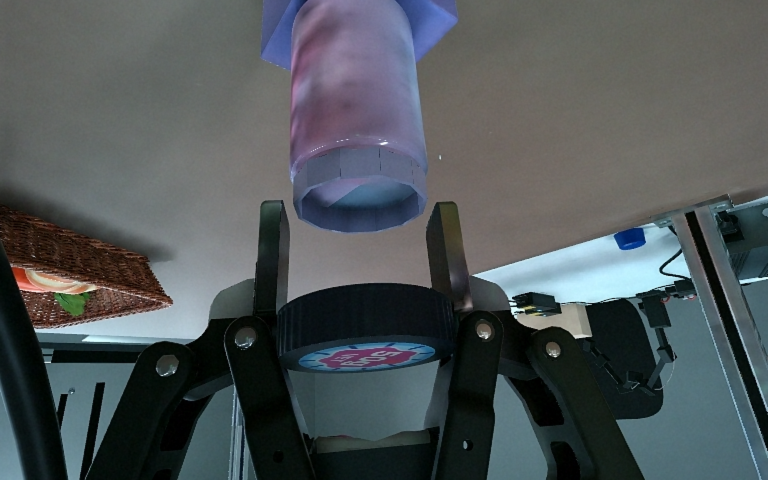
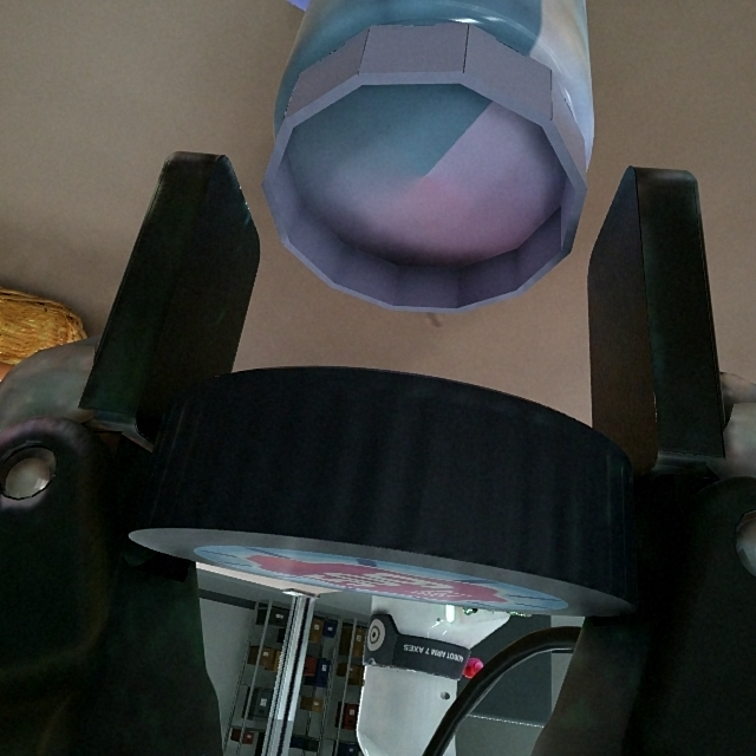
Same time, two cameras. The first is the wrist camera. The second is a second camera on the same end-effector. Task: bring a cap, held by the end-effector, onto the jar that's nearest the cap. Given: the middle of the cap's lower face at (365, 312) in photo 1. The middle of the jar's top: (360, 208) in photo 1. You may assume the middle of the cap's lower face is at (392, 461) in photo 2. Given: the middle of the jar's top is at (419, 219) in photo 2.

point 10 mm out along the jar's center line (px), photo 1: (362, 236)
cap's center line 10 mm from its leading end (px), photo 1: (367, 345)
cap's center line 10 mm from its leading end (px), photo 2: (380, 548)
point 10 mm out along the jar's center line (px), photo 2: (412, 272)
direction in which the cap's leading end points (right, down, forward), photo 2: [0.14, -0.90, 0.40]
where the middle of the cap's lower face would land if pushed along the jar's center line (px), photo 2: (422, 233)
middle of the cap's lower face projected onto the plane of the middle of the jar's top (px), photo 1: (359, 205)
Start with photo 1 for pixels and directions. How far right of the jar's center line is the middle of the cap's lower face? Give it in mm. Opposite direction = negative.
-0.3
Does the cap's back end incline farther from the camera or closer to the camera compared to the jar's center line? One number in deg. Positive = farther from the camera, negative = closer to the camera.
-5
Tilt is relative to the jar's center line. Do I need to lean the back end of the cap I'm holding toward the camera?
No.
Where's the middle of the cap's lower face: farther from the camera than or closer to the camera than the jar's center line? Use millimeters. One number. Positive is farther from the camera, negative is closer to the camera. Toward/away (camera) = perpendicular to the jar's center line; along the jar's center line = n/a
-2.9
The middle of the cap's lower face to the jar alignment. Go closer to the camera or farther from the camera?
farther
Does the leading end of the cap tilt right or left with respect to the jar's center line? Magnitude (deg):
1 deg left
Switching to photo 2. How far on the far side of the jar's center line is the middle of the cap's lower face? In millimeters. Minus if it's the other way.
2.8
